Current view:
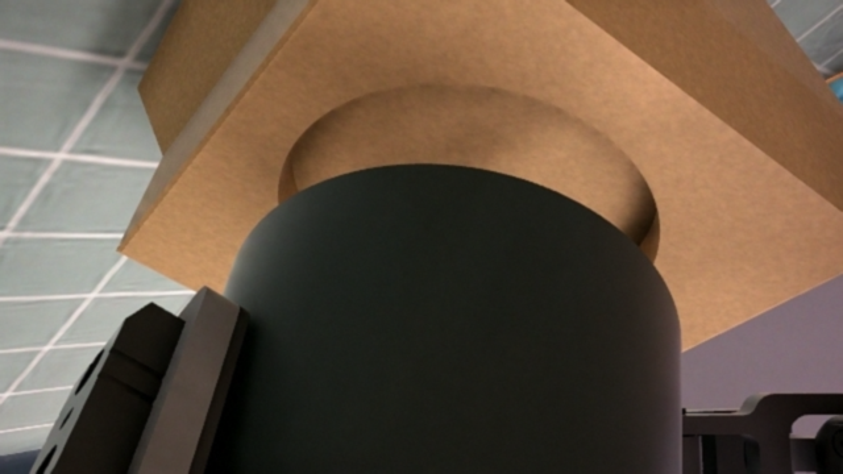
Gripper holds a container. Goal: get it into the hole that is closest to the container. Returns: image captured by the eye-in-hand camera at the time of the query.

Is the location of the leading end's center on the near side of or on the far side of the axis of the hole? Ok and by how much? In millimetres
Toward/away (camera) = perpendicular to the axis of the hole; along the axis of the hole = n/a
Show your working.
Leading end at (447, 344), hole at (463, 232)
Gap along the axis ≈ 35.9 mm
Pushed straight in, it lands at (473, 193)
Its miss has a component of 40.1 px to the near side
Scale that way ≈ 3.36 px/mm
Offset = 40.1 / 3.36 = 11.9 mm
Final answer: Near side, 11.9 mm
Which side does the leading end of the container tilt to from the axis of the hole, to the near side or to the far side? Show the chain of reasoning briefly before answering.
If it were straight, the container would be seen about 56° from end-on
It's seen about 49° from end-on
Its rear end leans 56 - 49 = 7° to the near side, so its leading end points to the far side
Final answer: Far side
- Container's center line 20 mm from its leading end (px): (431, 441)
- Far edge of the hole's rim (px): (445, 338)
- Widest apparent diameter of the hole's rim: 384 px
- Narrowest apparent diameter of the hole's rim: 255 px
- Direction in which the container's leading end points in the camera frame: [0.15, -0.66, 0.74]
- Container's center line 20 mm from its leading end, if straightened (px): (429, 449)
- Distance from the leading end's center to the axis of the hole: 12.0 mm
